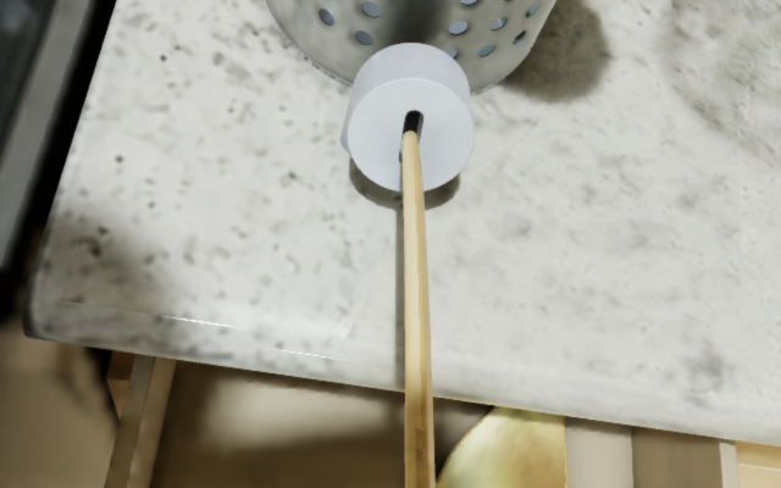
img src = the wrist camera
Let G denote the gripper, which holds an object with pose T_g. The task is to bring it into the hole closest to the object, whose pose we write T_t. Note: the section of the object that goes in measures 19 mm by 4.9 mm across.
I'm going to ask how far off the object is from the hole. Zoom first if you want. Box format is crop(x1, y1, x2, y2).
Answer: crop(300, 90, 530, 320)
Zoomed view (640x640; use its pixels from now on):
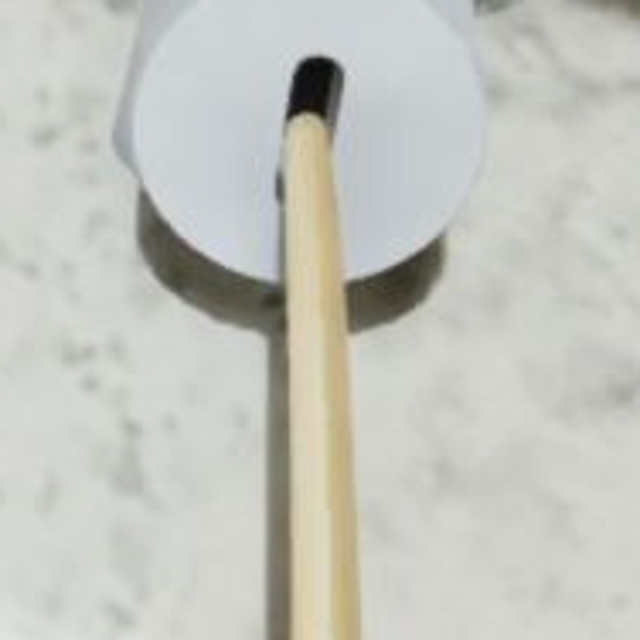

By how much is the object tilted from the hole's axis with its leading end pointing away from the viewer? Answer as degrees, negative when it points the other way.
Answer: 0

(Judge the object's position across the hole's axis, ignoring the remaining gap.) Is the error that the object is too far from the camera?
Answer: Yes

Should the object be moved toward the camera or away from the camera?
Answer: toward the camera

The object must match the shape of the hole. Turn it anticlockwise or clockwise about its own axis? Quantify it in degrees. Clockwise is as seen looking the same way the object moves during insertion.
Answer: 16° clockwise

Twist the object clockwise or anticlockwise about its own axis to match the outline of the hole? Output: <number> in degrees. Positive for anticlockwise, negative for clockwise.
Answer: -16

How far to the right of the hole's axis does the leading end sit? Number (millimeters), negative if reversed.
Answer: 0.5

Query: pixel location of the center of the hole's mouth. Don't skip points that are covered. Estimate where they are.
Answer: (308, 134)

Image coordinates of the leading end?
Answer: (312, 167)

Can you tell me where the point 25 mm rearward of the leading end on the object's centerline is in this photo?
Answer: (312, 284)

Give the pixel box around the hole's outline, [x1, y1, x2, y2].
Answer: [274, 55, 345, 210]

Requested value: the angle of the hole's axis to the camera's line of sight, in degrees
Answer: 28

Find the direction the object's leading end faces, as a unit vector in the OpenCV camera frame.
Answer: [0.02, -0.58, 0.82]

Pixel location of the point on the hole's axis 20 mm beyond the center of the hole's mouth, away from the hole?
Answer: (308, 223)

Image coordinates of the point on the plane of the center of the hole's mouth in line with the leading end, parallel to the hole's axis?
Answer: (312, 154)

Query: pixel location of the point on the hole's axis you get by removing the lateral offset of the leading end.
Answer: (308, 146)
